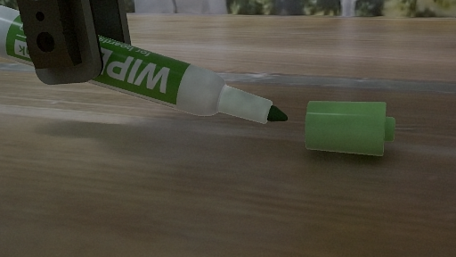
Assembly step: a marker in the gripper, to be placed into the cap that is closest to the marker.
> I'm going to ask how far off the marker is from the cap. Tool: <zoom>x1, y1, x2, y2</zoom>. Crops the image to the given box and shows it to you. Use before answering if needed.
<zoom>210, 60, 340, 190</zoom>
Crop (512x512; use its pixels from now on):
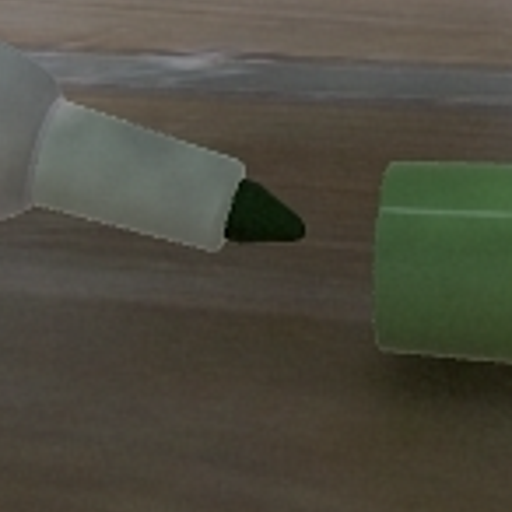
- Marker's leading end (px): x=306, y=232
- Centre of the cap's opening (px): x=385, y=256
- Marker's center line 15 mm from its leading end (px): x=135, y=180
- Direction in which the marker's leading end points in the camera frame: [0.94, 0.29, -0.17]
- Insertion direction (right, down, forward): [0.97, 0.06, -0.25]
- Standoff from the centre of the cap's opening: 6.6 mm
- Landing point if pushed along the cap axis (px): x=386, y=236
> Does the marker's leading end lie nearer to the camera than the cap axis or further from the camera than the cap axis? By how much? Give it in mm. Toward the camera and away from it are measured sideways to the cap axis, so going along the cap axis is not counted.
Hard to tell from this view: probably between 5.0 mm nearer and 5.0 mm further. A closer look or another angle would help.
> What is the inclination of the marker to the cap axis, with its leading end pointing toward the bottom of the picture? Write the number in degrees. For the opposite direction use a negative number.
13.8
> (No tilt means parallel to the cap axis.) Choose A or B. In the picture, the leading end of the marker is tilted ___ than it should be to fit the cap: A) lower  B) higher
A
